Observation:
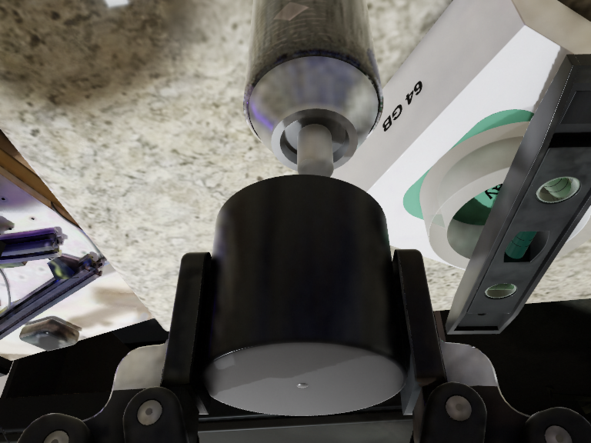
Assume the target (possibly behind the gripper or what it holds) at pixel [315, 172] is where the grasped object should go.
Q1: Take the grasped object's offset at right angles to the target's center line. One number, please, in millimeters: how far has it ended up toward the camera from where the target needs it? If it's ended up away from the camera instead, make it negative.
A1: -1.7 mm
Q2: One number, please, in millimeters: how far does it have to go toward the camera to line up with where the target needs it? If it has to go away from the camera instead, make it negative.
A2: +1.7 mm
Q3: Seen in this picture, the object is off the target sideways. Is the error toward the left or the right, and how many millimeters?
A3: Toward the left, 5.0 mm
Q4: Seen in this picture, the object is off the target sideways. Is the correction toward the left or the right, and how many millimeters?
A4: Toward the right, 5.0 mm
